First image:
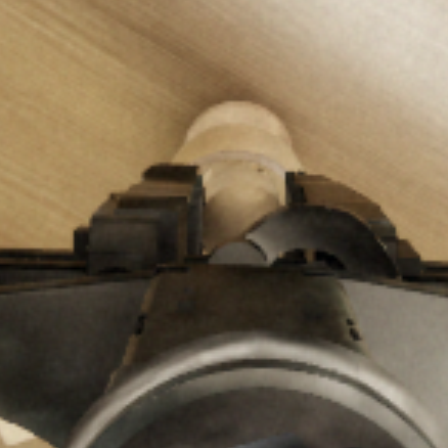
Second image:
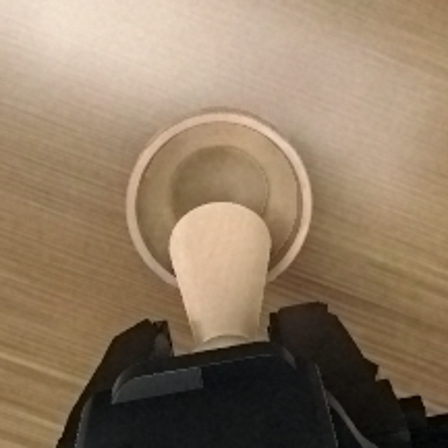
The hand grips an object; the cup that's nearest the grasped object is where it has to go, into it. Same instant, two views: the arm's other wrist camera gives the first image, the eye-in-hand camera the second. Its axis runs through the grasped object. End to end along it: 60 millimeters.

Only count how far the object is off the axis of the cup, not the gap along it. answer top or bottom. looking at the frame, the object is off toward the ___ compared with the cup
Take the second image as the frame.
bottom

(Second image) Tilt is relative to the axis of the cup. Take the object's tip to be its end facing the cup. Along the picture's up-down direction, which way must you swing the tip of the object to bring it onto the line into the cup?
Downward
